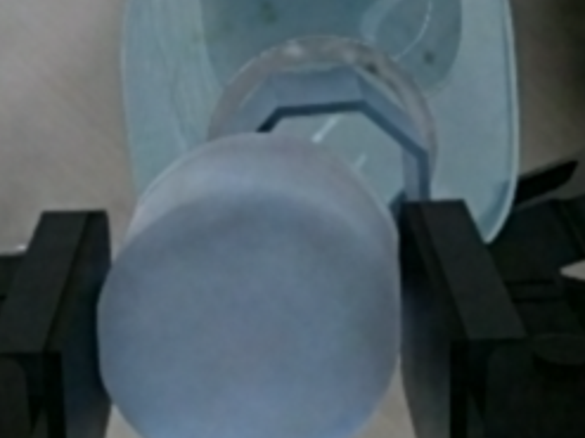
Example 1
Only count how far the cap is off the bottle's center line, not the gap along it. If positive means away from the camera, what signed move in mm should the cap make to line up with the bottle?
-1.2 mm
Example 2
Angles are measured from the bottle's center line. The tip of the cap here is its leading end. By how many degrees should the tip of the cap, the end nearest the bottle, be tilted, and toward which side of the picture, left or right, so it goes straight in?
2° to the left
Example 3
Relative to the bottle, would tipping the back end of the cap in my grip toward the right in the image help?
Yes
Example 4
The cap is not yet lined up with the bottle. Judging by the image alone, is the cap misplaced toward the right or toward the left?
Toward the left
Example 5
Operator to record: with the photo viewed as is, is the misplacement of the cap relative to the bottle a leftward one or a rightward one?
Leftward
